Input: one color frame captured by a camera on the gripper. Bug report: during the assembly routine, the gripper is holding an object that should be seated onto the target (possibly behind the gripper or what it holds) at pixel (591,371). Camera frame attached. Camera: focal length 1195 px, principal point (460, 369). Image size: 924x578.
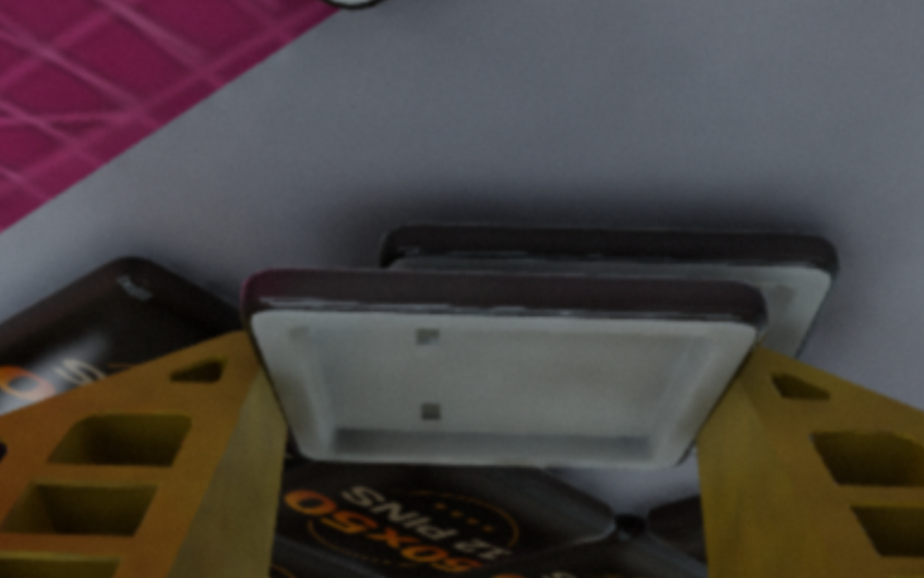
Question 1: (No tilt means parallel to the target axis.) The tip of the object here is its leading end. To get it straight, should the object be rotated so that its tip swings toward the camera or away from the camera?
Away from the camera
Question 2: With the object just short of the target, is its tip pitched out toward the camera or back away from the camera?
Out toward the camera
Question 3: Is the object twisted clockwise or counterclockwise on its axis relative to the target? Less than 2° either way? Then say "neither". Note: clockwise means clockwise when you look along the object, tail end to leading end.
neither
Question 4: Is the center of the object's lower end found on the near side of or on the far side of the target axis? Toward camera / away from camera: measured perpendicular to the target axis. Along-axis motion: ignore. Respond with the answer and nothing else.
Near side
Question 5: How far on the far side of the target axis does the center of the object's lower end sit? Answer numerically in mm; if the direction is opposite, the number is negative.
-13.4
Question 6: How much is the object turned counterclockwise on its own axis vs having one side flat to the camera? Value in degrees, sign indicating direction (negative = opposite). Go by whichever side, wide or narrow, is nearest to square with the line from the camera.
-2
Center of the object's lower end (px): (496, 351)
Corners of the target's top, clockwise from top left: (373, 251), (855, 264), (752, 460), (396, 450)
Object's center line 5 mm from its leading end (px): (495, 393)
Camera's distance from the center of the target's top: 14.9 cm
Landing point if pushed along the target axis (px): (497, 316)
